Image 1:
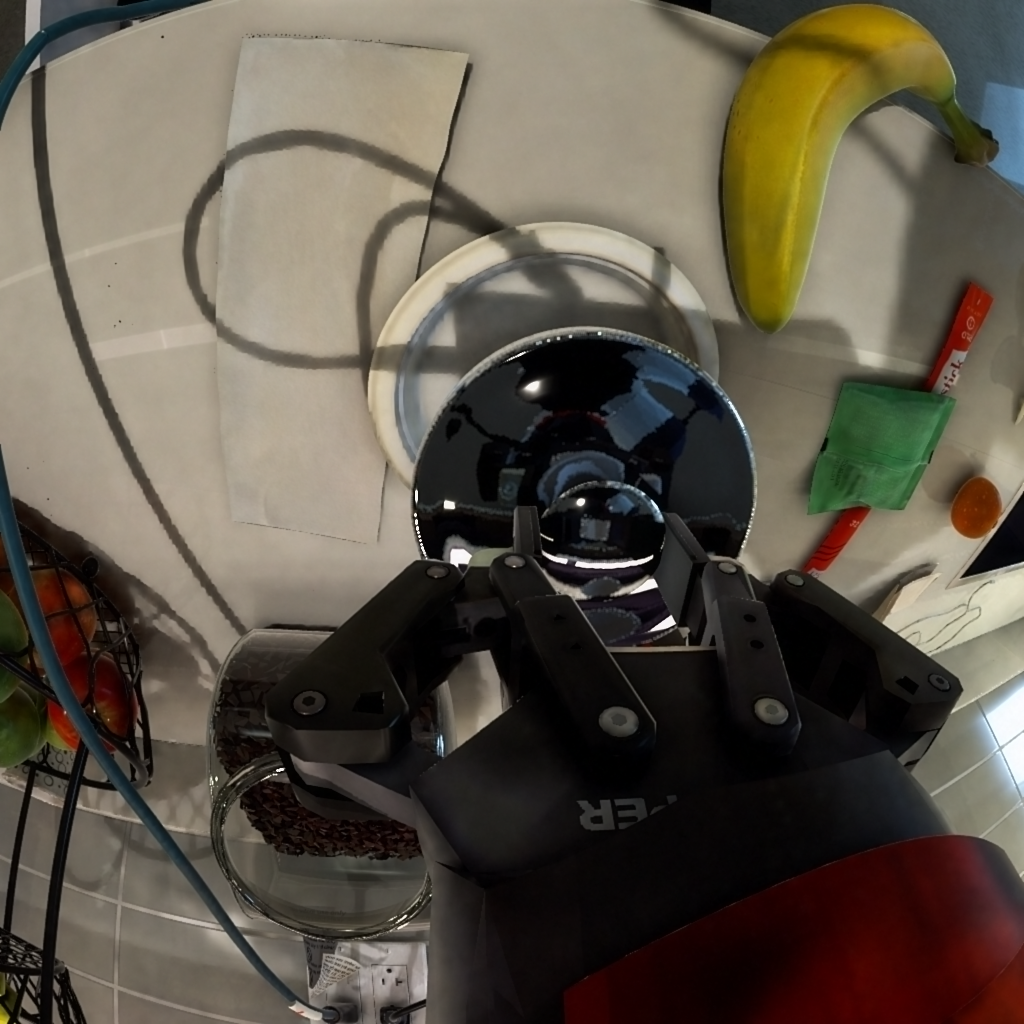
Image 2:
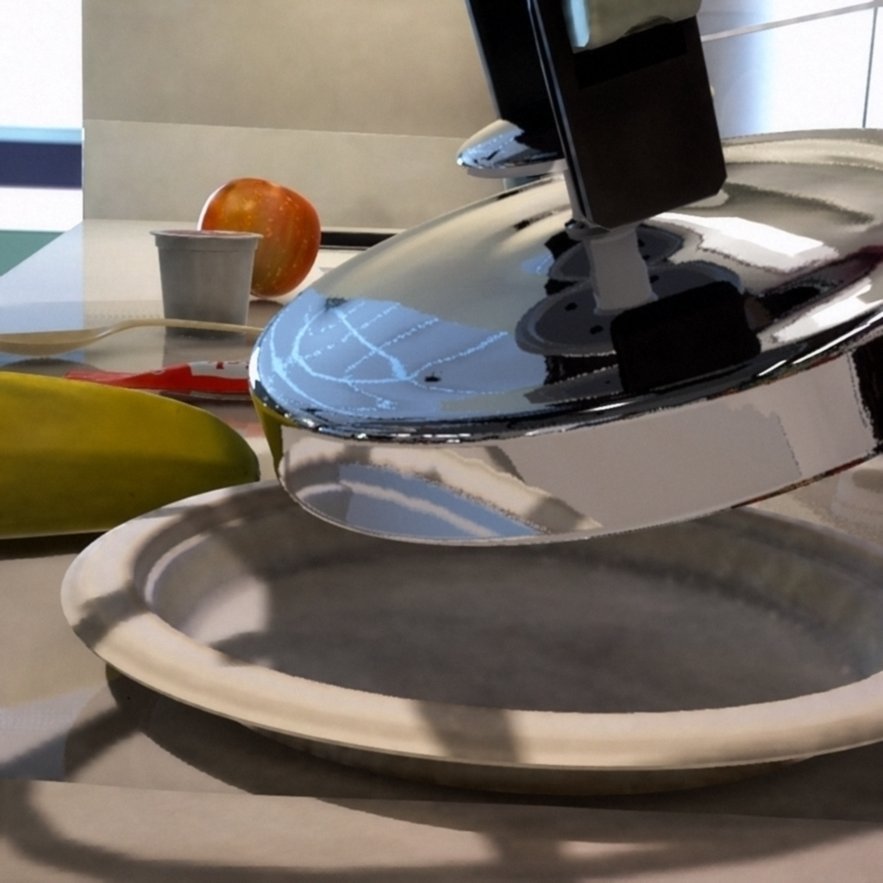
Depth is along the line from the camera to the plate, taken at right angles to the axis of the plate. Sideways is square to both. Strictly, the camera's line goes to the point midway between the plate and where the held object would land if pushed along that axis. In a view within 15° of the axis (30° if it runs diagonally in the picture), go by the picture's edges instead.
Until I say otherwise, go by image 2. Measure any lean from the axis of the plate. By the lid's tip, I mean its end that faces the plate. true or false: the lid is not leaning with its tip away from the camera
false
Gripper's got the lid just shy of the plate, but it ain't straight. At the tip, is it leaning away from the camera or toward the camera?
Away
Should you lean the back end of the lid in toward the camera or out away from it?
away
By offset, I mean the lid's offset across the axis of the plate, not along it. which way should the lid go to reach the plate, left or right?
left
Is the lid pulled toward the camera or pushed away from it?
pushed
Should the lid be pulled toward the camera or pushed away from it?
pulled
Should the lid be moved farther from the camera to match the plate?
No
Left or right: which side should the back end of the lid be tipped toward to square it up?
Right
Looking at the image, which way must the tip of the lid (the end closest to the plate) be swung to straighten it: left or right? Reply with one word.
left
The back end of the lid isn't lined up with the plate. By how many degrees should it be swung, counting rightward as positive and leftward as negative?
+16.3°
